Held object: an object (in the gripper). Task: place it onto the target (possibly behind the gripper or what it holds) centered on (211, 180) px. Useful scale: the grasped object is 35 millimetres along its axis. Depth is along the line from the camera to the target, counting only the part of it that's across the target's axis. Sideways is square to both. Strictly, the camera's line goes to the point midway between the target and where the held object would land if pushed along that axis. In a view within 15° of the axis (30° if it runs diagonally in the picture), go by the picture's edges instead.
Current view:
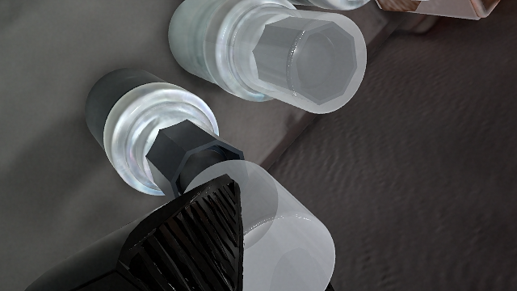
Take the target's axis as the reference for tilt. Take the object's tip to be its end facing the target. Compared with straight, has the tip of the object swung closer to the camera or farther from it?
farther

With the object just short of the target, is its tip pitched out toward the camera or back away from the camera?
Back away from the camera

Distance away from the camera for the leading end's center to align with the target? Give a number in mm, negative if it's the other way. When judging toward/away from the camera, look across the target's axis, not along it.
-7.6

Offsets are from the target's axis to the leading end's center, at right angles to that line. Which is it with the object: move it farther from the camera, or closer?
Move it closer to the camera, 7.6 mm.

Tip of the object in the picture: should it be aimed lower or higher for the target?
lower

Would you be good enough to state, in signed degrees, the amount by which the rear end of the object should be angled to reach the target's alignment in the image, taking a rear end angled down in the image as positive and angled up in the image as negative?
-5.8°

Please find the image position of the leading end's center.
(230, 209)

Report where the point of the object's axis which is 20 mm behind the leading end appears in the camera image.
(254, 242)

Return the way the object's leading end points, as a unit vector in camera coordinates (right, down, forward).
[-0.37, -0.31, 0.88]

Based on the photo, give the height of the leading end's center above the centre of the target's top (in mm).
6.2

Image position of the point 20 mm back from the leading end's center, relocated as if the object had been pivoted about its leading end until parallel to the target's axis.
(264, 240)

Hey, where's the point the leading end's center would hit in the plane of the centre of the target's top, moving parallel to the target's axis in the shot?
(221, 201)
